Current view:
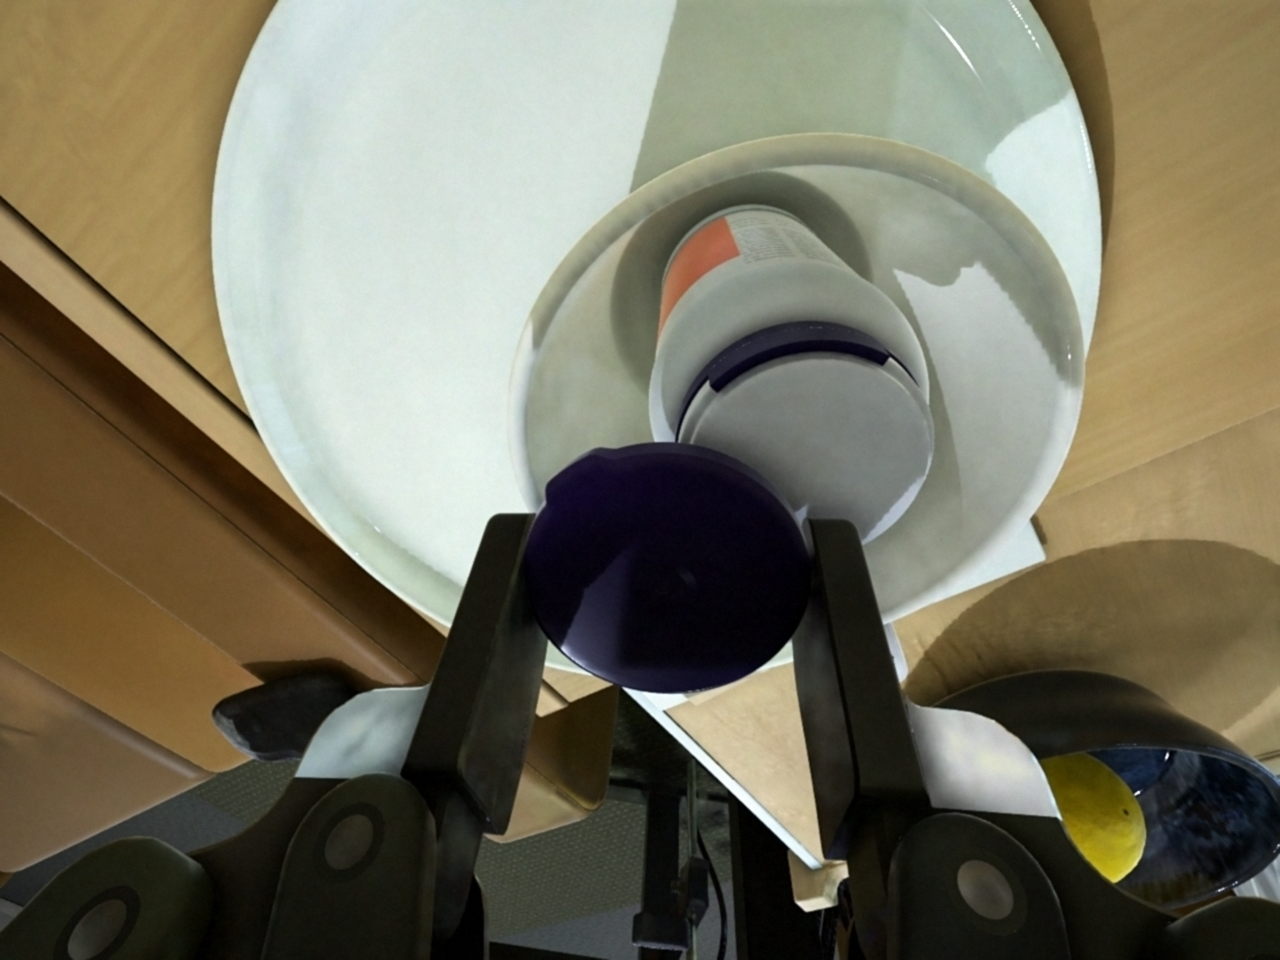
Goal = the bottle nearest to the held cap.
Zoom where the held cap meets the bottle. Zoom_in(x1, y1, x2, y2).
zoom_in(310, 190, 1080, 960)
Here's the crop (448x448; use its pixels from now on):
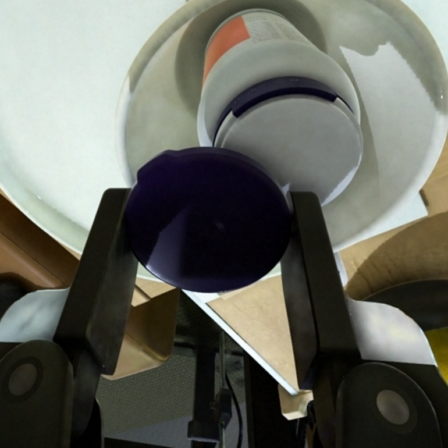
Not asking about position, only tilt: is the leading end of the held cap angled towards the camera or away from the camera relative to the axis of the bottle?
Away
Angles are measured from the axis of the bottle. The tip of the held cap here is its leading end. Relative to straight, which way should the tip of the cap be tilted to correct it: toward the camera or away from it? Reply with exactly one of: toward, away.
toward
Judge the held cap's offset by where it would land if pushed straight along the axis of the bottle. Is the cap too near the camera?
No
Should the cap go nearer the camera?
Yes
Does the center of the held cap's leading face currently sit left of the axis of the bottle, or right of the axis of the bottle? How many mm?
22 mm left
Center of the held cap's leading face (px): (205, 219)
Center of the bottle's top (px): (288, 164)
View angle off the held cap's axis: 34°
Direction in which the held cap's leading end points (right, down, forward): [0.08, -0.43, 0.90]
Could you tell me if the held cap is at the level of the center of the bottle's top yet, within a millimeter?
No
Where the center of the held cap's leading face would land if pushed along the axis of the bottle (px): (206, 187)
